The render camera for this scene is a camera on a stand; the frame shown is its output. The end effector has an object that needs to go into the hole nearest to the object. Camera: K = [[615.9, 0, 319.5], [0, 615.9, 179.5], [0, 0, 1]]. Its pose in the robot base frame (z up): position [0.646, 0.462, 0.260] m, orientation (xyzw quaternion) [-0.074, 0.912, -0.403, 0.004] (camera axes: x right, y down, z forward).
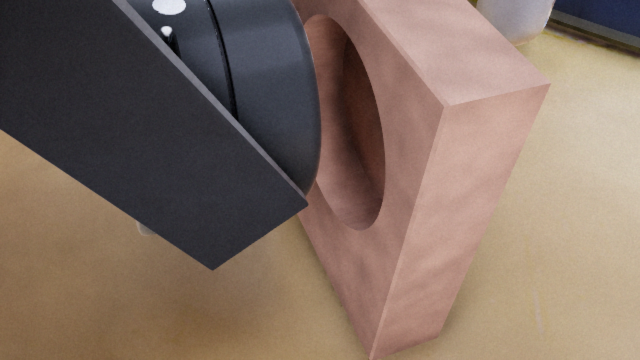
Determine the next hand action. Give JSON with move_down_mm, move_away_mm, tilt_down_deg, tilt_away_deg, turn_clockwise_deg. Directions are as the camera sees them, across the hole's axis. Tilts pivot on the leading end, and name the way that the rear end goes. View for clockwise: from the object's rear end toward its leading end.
{"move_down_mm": 10.2, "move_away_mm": -0.3, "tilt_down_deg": 3, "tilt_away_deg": 0, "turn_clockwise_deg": 0}
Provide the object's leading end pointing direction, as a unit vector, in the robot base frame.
[-0.88, -0.48, -0.04]
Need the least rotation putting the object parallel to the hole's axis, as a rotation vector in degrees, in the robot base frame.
[-1, 2, 2]
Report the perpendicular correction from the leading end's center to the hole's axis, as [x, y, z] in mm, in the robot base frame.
[-3.4, 5.7, -7.7]
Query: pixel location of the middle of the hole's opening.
x=333, y=125
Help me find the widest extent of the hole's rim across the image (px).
220
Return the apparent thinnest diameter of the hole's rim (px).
80
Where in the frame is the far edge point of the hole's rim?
x=300, y=129
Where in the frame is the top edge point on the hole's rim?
x=311, y=16
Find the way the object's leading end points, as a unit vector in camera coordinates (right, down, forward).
[0.93, -0.17, 0.32]
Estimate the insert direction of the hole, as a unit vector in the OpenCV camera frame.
[0.92, -0.23, 0.32]
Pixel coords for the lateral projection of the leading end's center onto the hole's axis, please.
x=294, y=134
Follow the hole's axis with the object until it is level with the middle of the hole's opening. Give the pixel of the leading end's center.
x=325, y=86
